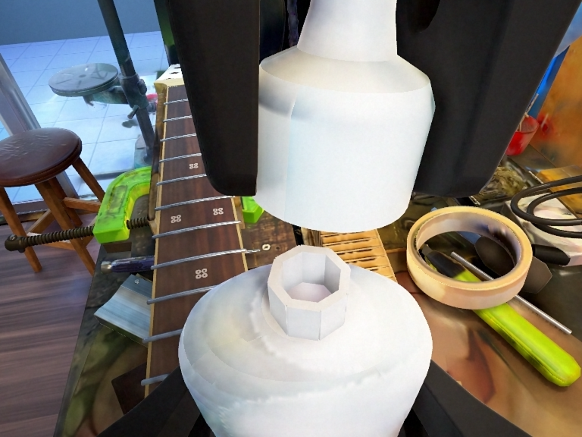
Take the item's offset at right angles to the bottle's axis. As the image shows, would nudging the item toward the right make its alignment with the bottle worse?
Yes

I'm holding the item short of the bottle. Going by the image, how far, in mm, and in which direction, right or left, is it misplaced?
2.0 mm, right

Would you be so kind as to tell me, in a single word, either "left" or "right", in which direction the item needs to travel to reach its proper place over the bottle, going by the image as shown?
left

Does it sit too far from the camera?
No.

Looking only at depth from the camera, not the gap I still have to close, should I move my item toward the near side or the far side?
Toward the far side.

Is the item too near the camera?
Yes

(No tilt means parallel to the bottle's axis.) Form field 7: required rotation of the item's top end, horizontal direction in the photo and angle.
Left, 5°

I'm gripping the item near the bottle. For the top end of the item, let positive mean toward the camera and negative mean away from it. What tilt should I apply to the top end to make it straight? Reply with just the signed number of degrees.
10

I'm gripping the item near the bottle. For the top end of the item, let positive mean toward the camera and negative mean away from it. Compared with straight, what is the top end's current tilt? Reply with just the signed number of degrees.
-10

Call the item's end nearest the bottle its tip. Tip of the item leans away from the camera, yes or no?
No
